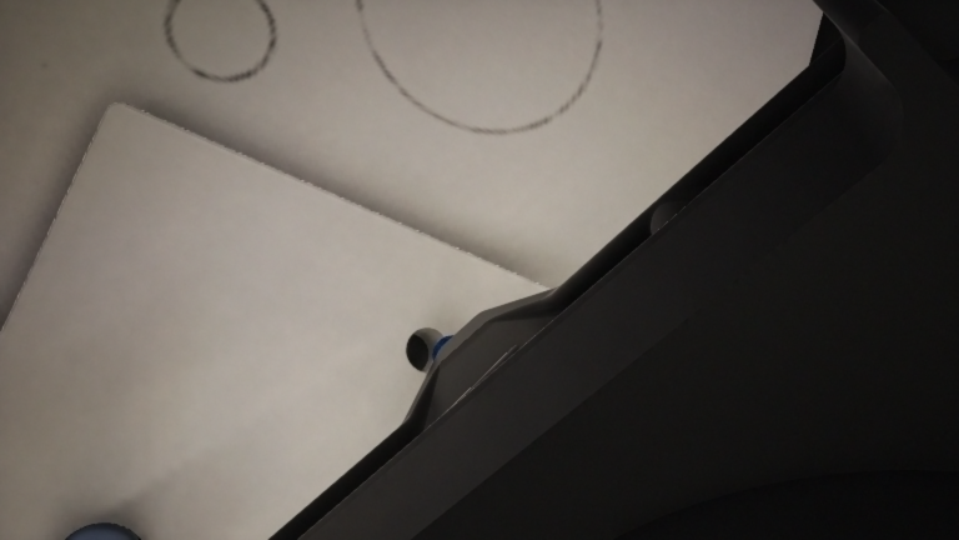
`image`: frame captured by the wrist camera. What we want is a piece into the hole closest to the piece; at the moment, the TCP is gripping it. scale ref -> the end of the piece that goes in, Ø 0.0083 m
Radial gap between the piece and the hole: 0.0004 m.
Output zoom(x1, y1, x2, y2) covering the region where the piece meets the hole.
zoom(360, 290, 490, 420)
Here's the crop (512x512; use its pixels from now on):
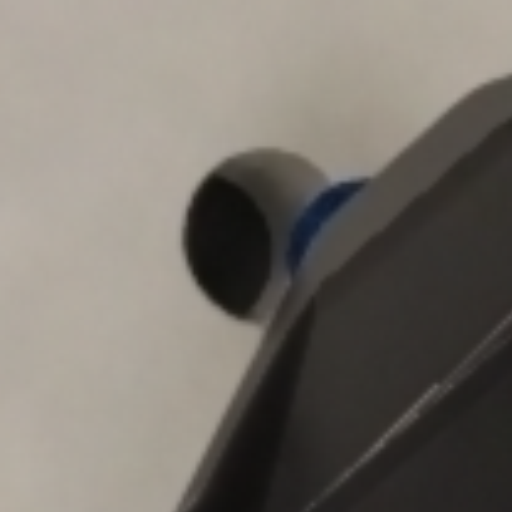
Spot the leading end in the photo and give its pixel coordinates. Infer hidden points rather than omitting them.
(360, 257)
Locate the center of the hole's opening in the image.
(269, 236)
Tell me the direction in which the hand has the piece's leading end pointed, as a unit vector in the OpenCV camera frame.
[-0.31, -0.01, 0.95]
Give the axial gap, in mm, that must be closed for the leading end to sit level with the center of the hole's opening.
5 mm
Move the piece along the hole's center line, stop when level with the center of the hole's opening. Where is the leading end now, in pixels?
(330, 263)
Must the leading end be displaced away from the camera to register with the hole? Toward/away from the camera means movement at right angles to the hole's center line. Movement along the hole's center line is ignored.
No
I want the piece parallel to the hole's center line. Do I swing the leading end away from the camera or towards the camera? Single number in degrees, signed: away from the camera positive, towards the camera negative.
-3.5
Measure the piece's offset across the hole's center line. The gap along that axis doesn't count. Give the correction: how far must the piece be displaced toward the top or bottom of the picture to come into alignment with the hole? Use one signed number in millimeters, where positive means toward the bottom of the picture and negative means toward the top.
-2 mm
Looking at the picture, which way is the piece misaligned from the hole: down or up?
Down
